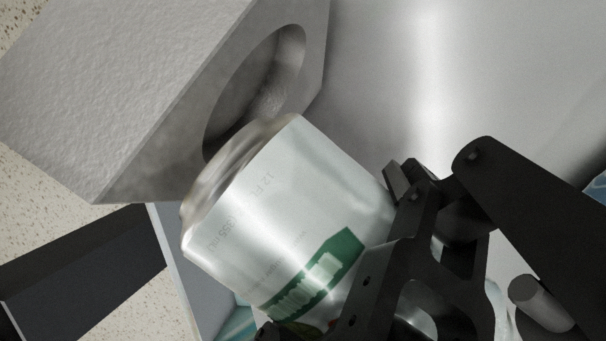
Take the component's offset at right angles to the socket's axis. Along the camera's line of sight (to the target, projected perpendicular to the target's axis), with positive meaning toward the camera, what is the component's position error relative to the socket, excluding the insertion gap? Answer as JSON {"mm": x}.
{"mm": 11.2}
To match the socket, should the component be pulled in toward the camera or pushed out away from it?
Pushed out
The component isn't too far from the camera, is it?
No, it isn't.
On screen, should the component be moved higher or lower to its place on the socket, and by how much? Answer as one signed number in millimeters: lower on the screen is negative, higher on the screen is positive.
+28.7 mm
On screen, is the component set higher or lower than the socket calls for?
lower
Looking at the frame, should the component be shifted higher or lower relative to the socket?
Higher
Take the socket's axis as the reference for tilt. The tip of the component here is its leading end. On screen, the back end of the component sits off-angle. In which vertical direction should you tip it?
Up
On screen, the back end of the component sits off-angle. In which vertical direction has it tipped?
Down
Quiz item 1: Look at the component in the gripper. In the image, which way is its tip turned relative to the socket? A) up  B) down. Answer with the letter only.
A
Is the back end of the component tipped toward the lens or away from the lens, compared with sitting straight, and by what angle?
Away from the lens, 4°
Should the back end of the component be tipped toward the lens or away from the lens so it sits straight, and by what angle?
Toward the lens, 4°
